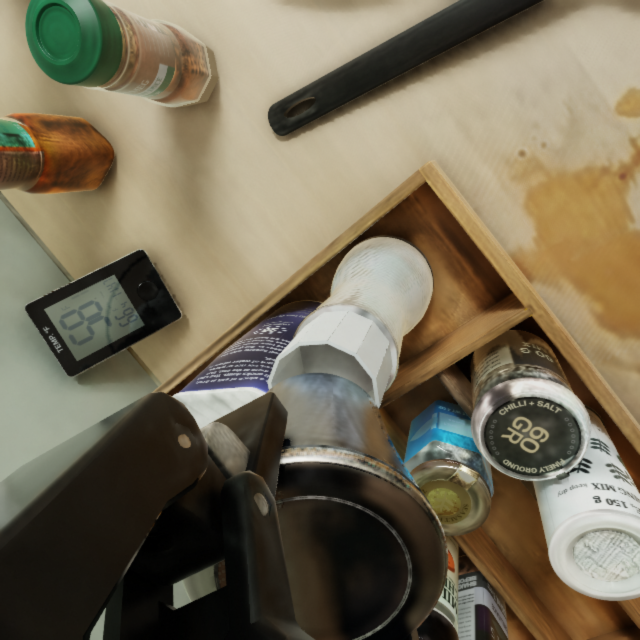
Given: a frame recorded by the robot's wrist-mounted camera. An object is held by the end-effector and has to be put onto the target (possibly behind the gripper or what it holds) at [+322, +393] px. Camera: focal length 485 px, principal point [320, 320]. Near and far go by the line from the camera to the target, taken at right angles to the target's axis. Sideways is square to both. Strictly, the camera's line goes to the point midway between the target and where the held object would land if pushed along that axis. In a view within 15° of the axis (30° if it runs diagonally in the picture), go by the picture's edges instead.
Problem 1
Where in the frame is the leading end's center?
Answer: [317, 432]
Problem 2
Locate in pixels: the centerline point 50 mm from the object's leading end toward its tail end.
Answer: [313, 539]
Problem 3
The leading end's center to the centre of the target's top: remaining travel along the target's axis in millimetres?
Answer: 6.4 mm
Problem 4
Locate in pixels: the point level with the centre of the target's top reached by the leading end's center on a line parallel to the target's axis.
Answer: [321, 423]
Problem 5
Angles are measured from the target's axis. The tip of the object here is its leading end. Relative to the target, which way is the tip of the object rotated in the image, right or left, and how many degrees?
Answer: Left, 13 degrees
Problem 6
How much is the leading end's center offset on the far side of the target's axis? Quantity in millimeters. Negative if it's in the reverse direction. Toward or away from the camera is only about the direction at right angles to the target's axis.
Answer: 11.2
